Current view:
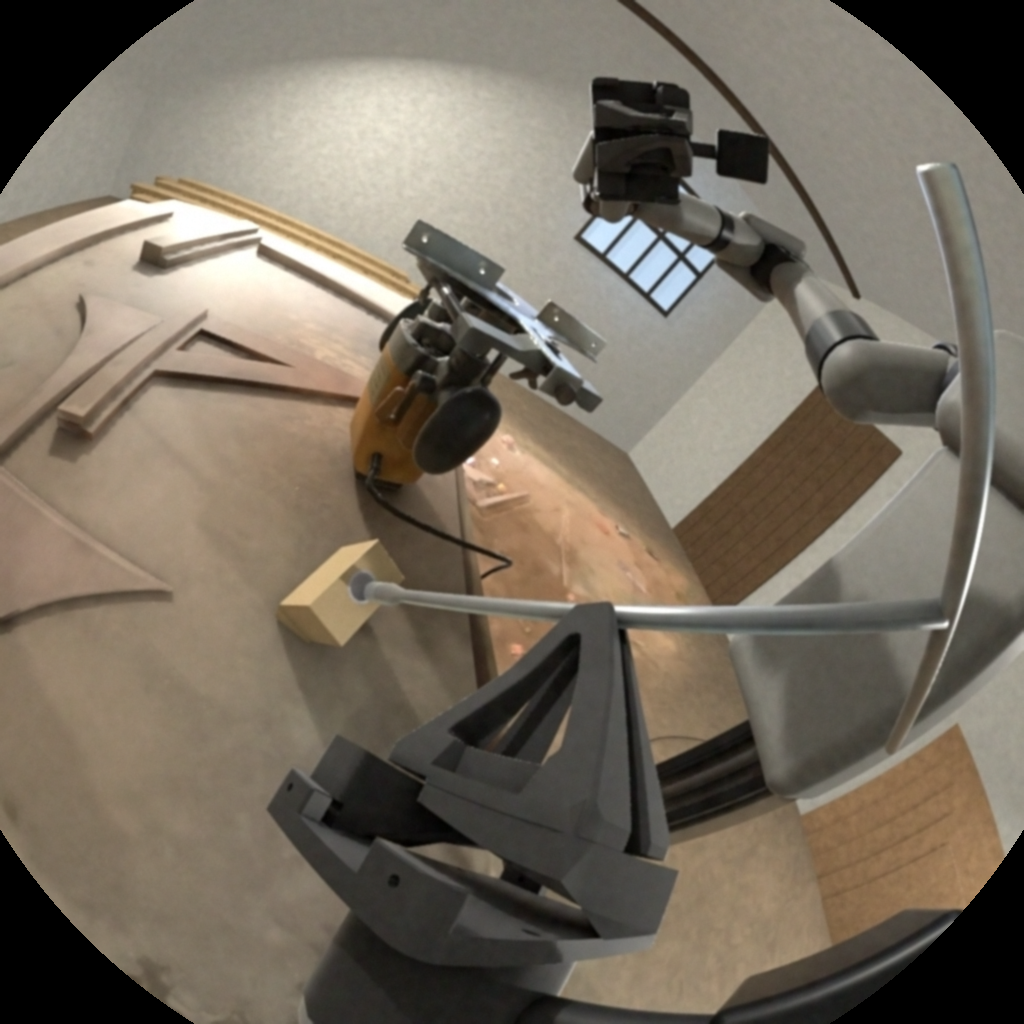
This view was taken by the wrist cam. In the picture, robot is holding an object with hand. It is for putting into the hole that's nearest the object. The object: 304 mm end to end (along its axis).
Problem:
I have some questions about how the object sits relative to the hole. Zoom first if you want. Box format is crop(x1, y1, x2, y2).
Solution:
crop(330, 540, 430, 640)
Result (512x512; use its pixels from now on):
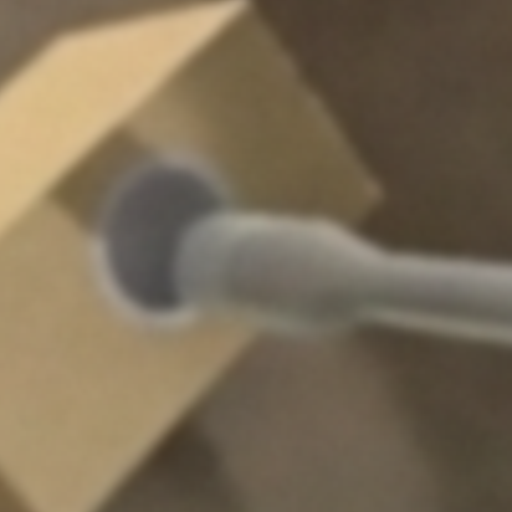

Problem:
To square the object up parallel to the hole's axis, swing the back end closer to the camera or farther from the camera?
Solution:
Farther

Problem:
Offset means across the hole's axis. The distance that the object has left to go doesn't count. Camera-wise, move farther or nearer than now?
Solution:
Nearer
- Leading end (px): x=217, y=265
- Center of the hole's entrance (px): x=167, y=239
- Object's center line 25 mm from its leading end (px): x=296, y=272
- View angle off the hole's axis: 31°
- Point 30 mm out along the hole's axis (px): x=289, y=231
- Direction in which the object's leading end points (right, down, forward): [-0.68, 0.13, 0.72]
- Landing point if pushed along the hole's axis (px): x=209, y=265
